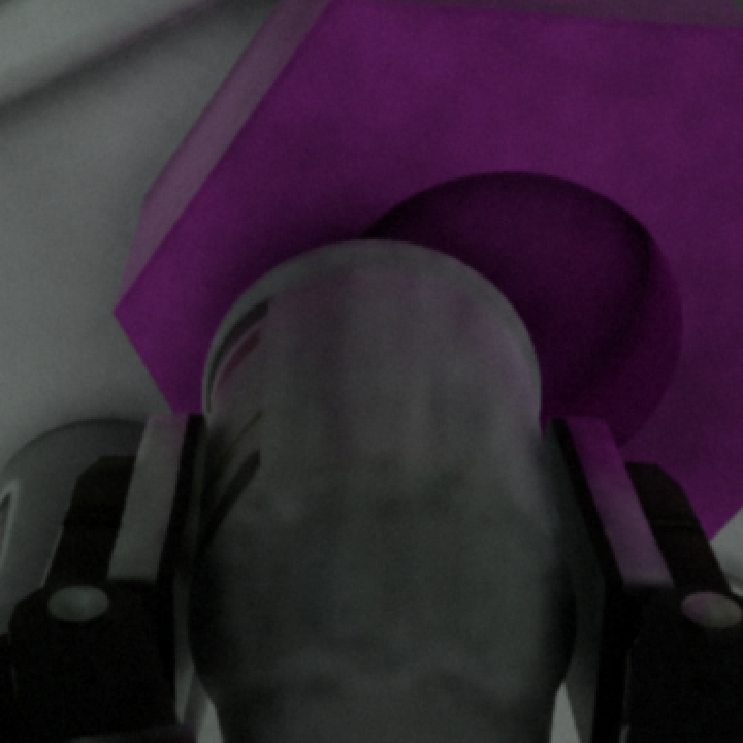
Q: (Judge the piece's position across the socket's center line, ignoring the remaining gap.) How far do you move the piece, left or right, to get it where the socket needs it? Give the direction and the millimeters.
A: 17.8 mm right
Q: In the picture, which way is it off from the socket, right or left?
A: left
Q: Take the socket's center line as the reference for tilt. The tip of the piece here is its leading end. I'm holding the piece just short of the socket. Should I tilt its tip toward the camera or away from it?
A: Toward the camera.
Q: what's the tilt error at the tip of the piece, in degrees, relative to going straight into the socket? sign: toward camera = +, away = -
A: -2°
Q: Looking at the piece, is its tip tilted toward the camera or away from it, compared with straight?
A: away
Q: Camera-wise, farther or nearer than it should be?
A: Farther
